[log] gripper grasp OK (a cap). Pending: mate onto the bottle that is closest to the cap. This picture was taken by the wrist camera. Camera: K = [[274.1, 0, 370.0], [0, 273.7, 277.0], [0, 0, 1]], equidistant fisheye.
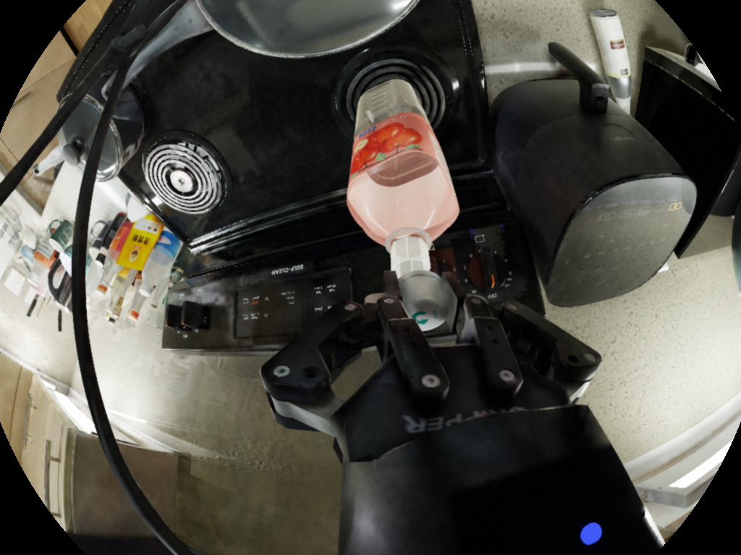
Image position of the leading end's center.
(418, 287)
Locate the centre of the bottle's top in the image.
(410, 270)
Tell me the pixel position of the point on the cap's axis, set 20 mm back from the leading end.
(422, 312)
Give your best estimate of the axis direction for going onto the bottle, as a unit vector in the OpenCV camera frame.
[0.01, -0.83, 0.55]
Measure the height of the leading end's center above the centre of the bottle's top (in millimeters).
13.8 mm
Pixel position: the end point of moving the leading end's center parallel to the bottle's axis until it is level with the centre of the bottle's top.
(417, 269)
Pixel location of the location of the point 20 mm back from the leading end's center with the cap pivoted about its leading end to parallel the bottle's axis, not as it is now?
(421, 316)
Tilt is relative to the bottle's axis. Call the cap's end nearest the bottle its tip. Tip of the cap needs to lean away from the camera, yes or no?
No
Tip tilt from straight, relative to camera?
11.8° away from the camera.
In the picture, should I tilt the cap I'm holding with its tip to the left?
No
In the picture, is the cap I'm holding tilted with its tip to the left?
Yes
